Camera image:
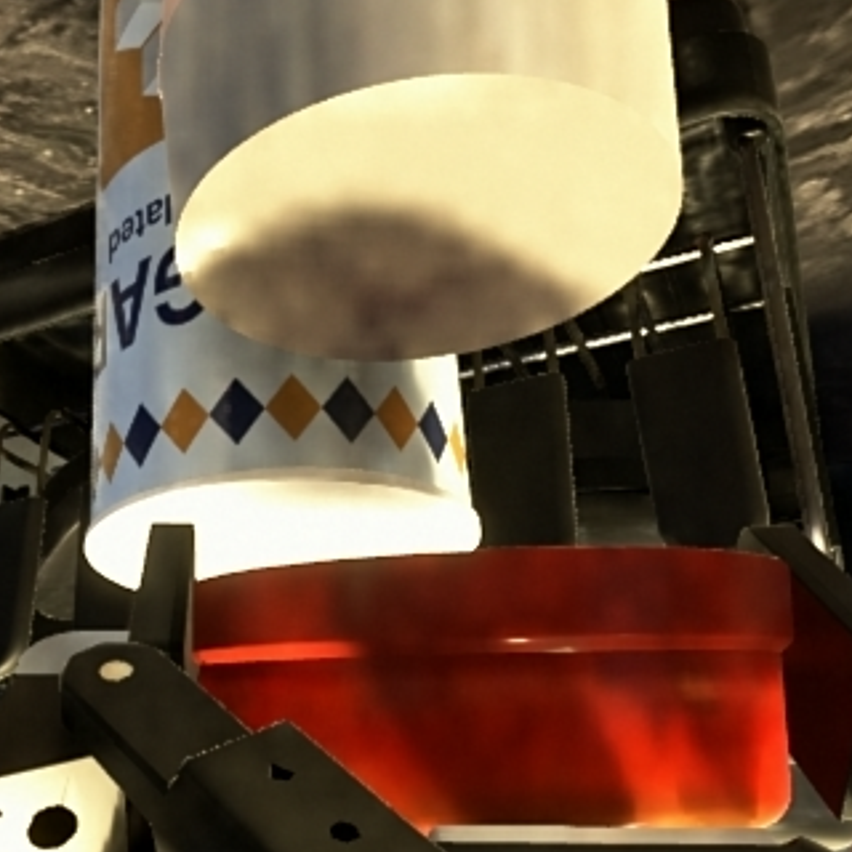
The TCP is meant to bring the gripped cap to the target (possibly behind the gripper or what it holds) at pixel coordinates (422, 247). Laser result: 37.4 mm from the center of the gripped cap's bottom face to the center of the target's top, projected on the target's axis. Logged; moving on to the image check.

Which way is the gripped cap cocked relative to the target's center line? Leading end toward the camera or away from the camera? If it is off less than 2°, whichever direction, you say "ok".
toward

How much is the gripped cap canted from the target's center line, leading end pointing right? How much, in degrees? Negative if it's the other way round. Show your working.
Leading end at [473, 580]
30 mm back along its center line: [484, 812]
If it were straight, that would be at [496, 812]
The difference has a component of 12.0 px left
At about 8.07 px/mm, that's 12.0 / 8.07 = 1.5 mm
Its back end leans asin(1.5 / 30) = 3° that way, so its leading end points right
Final answer: 3

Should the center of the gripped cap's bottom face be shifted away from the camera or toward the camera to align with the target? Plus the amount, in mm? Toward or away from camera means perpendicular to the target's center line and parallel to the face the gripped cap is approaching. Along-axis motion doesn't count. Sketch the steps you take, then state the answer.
Leading end at [473, 580], target at [422, 247]
Gap along the axis ≈ 37.4 mm
Pushed straight on, it lands at [448, 331]
Its miss has a component of 85.4 px away from the camera
Scale that way ≈ 3.76 px/mm
Offset = 85.4 / 3.76 = 22.7 mm
Final answer: toward, 22.7 mm

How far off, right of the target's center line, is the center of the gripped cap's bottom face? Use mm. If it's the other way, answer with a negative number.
2.3

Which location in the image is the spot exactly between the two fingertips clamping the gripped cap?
[451, 562]

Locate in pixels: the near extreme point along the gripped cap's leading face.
[469, 542]

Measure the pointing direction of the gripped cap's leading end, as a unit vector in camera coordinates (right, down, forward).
[-0.02, -0.99, 0.16]
